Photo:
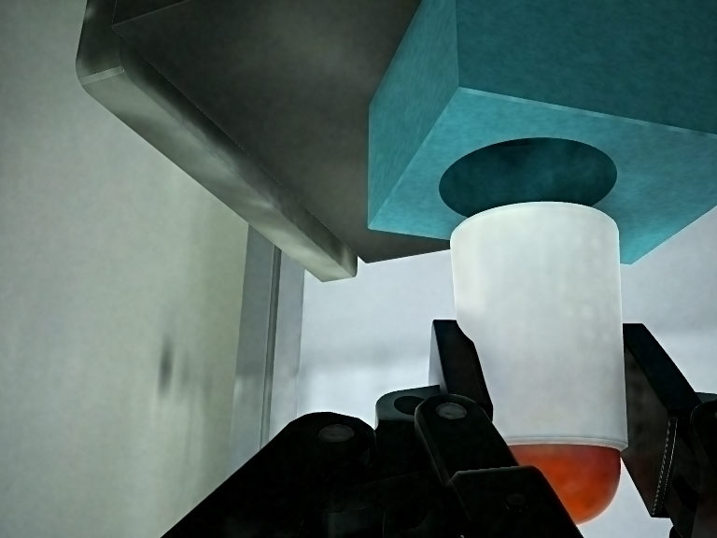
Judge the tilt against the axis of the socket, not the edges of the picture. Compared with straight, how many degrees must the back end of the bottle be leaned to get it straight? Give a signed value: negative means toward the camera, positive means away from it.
-4°

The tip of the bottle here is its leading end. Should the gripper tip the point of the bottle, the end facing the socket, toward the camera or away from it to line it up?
Away from it

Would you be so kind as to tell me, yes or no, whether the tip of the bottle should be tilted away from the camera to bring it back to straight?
Yes
